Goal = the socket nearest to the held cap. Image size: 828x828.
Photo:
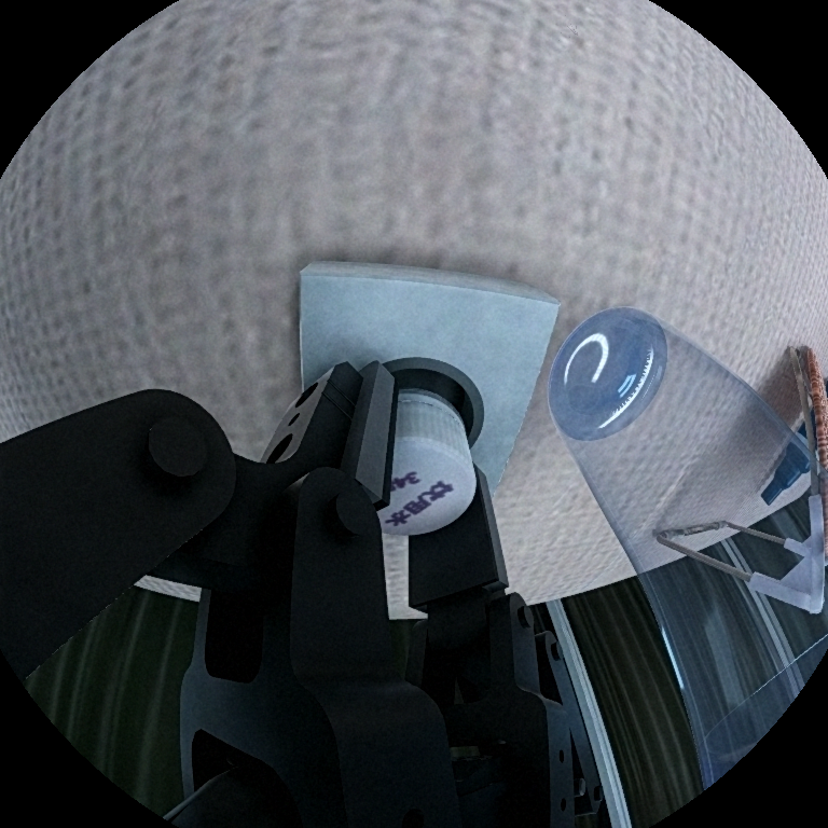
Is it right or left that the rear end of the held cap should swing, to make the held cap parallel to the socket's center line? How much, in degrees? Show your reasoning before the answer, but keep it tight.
Leading end at [404, 441]
10 mm back along its center line: [406, 467]
If it were straight, that would be at [408, 468]
The difference has a component of 1.9 px left
At about 4.3 px/mm, that's 1.9 / 4.3 = 0.4 mm
Its rear end leans asin(0.4 / 10) = 2° that way, so its leading end points right
Answer: Right, 2 degrees
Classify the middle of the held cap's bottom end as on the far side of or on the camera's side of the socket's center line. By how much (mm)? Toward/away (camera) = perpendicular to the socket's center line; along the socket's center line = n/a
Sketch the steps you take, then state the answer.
Leading end at [404, 441], socket at [412, 425]
Gap along the axis ≈ 3.9 mm
Pushed straight in, it lands at [403, 432]
Its miss has a component of 5.4 px away from the camera
Scale that way ≈ 3.0 px/mm
Offset = 5.4 / 3.0 = 1.8 mm
Answer: Far side, 1.8 mm
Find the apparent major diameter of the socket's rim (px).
126 px
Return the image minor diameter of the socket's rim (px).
101 px
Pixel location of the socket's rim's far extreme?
[418, 470]
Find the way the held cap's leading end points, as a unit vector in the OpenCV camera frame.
[-0.05, -0.54, 0.84]
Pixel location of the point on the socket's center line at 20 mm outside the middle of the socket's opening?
[421, 480]
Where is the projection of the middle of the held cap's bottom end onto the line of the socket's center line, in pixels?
[413, 434]
